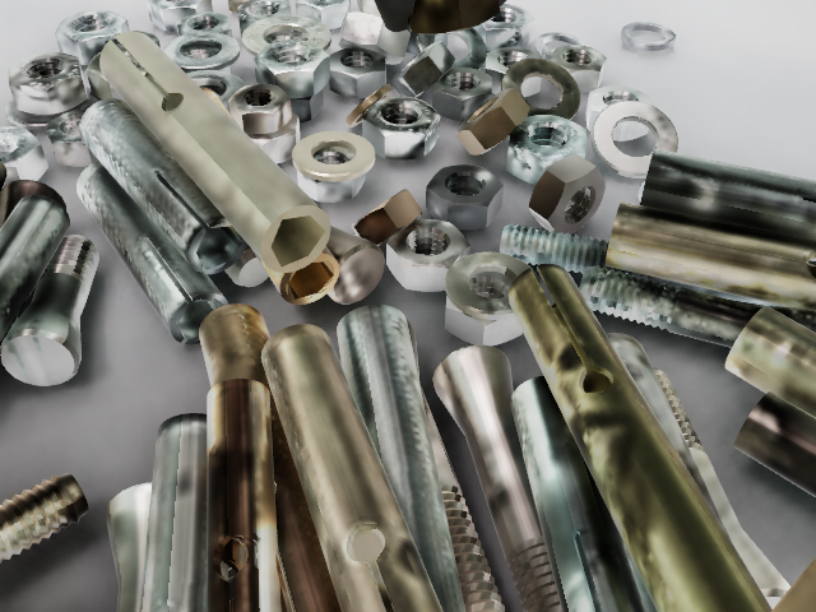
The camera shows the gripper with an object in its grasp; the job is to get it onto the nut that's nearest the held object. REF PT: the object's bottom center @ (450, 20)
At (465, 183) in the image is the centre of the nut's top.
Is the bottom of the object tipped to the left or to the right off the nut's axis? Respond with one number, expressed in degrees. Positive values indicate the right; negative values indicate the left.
11
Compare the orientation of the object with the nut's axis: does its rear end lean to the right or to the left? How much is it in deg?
Left, 11 degrees
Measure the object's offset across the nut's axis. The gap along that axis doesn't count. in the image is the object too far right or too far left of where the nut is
too far left
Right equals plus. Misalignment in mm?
-4.1 mm
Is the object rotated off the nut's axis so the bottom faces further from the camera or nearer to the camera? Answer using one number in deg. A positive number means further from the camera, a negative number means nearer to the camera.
-10
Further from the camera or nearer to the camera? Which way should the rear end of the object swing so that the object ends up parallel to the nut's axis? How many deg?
Nearer, 10 degrees
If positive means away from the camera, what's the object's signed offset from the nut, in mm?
+4.3 mm
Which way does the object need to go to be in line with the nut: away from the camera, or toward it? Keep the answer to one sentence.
It needs to go toward the camera.
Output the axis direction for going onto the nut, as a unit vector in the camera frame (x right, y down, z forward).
[-0.01, 0.72, 0.69]
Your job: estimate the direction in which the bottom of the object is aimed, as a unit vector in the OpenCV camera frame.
[0.17, 0.83, 0.54]
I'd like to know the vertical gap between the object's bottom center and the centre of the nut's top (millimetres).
29.6 mm
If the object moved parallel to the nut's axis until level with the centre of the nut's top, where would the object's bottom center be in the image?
(444, 168)
